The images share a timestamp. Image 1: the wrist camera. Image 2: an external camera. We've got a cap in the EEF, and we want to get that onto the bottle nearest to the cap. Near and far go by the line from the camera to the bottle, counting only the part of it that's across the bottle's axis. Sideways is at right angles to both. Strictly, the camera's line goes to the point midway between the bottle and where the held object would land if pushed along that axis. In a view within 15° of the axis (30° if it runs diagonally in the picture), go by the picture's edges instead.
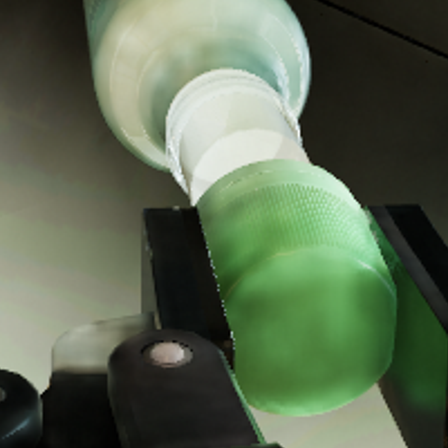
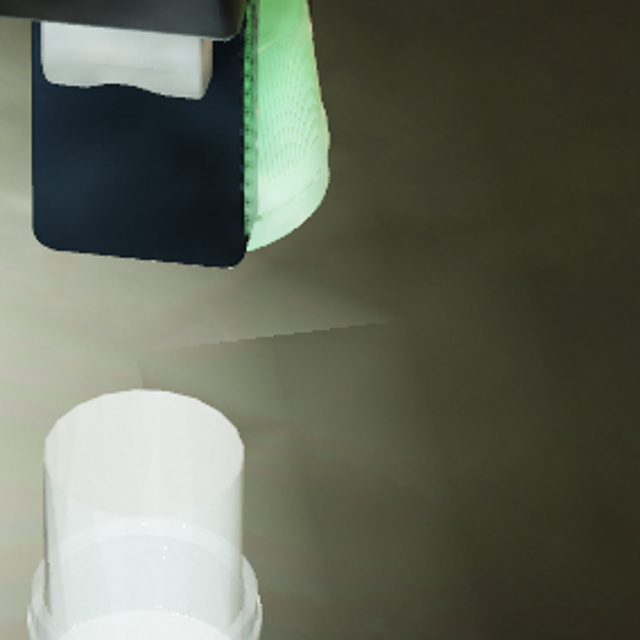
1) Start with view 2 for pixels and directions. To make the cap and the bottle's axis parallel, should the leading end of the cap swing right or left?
left
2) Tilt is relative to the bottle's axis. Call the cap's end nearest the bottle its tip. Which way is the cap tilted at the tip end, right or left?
Right
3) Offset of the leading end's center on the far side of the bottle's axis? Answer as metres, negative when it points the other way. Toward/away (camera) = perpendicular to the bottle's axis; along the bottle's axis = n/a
0.0016
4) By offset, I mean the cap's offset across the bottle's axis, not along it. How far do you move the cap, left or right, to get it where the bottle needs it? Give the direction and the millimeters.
6.3 mm left
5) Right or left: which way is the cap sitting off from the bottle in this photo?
right
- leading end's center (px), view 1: (272, 238)
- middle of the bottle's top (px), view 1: (252, 188)
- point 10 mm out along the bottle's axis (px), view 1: (262, 212)
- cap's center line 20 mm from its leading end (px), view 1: (300, 324)
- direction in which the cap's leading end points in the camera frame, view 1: [-0.07, -0.34, 0.94]
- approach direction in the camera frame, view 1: [-0.07, -0.22, 0.97]
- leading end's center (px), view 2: (206, 188)
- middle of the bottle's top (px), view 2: (143, 452)
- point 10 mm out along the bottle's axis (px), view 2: (143, 377)
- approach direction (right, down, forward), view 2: [0.00, 0.80, 0.60]
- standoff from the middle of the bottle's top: 0.0333 m
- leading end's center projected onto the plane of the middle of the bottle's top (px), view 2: (204, 442)
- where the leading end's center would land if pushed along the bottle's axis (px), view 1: (237, 155)
